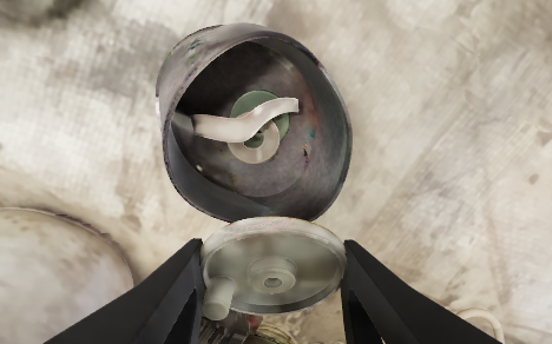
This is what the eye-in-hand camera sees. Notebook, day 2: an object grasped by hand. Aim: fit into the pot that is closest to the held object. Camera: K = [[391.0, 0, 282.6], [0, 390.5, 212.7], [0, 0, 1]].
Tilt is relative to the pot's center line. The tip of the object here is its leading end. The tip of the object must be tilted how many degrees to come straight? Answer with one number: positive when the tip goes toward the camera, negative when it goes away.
-18°

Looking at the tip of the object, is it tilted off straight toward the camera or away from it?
Toward

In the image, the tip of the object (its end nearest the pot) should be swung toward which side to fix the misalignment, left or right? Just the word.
left

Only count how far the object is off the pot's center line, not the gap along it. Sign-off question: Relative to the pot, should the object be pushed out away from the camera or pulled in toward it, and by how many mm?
In toward the camera, 24 mm

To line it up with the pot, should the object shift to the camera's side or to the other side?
the camera's side
